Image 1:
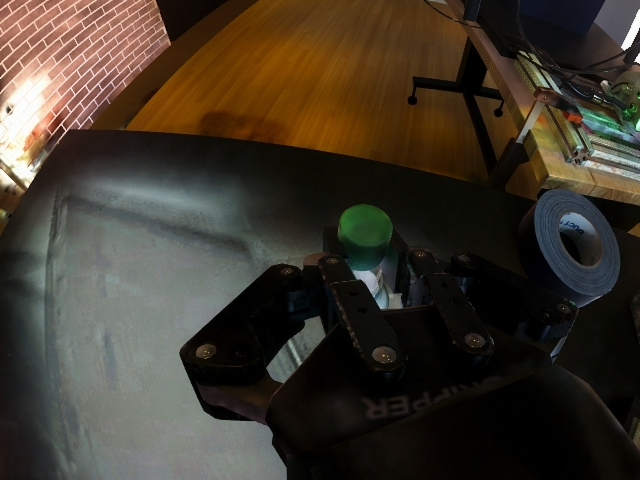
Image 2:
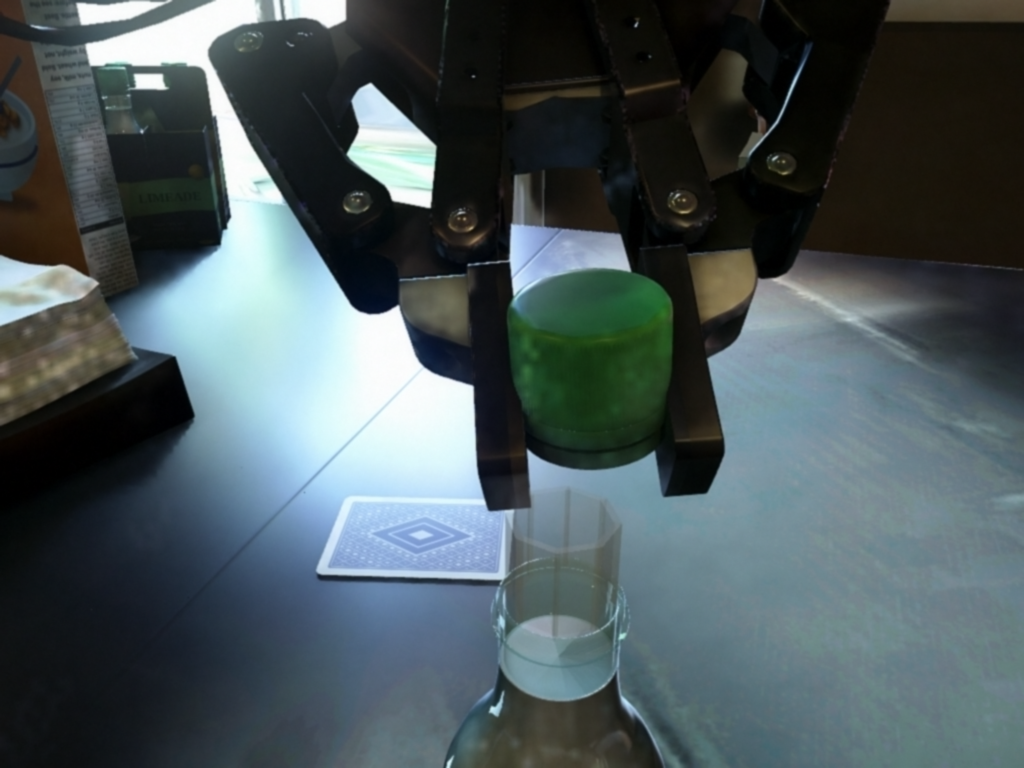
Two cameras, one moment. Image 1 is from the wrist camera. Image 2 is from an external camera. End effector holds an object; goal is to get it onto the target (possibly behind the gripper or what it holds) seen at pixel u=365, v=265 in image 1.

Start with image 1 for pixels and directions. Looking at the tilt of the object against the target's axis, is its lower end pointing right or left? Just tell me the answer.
Left
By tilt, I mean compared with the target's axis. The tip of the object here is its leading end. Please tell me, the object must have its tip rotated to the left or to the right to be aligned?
To the right.
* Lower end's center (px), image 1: (360, 250)
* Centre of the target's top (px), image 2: (563, 517)
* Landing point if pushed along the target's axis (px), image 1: (358, 265)
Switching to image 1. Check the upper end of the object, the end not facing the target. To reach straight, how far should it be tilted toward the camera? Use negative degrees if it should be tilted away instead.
7°
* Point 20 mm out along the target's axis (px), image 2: (566, 417)
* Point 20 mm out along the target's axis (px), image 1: (368, 250)
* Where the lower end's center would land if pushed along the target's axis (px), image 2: (587, 519)
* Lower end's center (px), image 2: (592, 423)
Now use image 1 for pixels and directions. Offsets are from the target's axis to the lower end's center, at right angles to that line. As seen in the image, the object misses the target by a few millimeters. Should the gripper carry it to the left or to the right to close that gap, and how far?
To the right, 4 mm
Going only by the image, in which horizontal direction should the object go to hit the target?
Rightward
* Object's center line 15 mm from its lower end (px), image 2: (589, 345)
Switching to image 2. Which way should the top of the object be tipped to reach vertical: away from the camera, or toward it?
away
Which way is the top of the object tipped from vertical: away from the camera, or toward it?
toward
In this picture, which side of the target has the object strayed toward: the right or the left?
It has strayed toward the right.
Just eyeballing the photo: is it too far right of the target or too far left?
It's too far right.
